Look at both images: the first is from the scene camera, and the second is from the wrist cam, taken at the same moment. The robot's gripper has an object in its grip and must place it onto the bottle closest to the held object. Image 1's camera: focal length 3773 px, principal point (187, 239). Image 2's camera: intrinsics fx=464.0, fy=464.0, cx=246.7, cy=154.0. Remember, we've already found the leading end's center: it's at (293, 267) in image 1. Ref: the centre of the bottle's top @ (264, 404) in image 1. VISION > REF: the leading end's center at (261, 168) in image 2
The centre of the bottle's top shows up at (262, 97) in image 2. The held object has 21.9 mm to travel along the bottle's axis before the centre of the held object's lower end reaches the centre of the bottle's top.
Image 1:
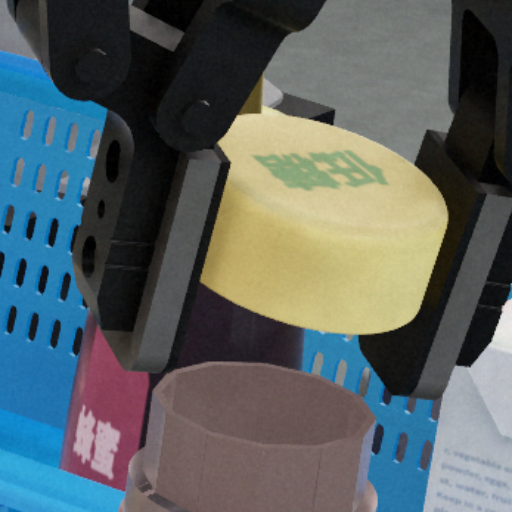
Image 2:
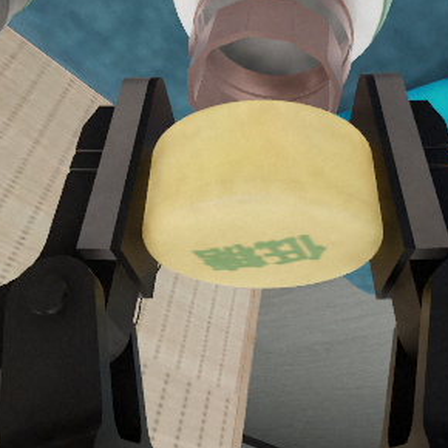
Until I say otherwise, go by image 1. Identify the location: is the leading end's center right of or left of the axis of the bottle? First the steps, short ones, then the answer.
Leading end at (293, 267), bottle at (264, 404)
Gap along the axis ≈ 21.9 mm
Pushed straight on, it lands at (274, 399)
Its miss has a component of 8.7 px right
Scale that way ≈ 6.47 px/mm
Offset = 8.7 / 6.47 = 1.3 mm
So: Right
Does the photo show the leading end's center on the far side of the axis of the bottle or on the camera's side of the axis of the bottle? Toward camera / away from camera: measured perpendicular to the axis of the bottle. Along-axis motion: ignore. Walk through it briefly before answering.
Image 1: leading end at (293, 267), bottle at (264, 404)
Image 2: leading end at (261, 168), bottle at (262, 97)
Let g be the gap along the axis, d the offset away from image 1's camera, and s the offset to the right in image 1
s ≈ 1.3 mm
In image 1 it looks 21.3 mm out along the axis: 0.93 g + 0.37 d = 21.3
In image 2 it looks 13.1 mm out along the axis: 0.67 g - 0.72 d + 0.2 s = 13.1
Solving: g = 21.9 mm, d = 2.5 mm
So: Far side
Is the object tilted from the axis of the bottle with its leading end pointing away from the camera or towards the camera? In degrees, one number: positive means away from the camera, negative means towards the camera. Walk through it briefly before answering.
If it were straight, the object would be seen about 70° from end-on
It's seen about 66° from end-on
Its rear end leans 70 - 66 = 4° towards the camera, so its leading end points away from the camera
So: 4
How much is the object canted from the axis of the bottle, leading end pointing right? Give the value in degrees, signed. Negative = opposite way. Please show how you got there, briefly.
Leading end at (293, 267)
10 mm back along its center line: (312, 210)
If it were straight, that would be at (302, 206)
The difference has a component of 10.3 px right
At about 6.58 px/mm, that's 10.3 / 6.58 = 1.6 mm
Its rear end leans asin(1.6 / 10) = 9° that way, so its leading end points left
So: -9
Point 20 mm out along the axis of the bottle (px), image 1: (282, 283)
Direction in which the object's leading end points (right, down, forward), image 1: [-0.27, 0.87, 0.41]
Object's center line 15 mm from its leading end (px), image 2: (261, 243)
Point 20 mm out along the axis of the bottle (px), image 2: (251, 166)
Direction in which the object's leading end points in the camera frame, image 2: [0.01, -0.83, 0.55]
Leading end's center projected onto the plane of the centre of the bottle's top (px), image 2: (272, 92)
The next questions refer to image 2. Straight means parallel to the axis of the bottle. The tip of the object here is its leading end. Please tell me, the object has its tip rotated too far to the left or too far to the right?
Too far to the left.
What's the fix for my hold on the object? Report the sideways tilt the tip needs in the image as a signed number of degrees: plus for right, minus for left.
7°
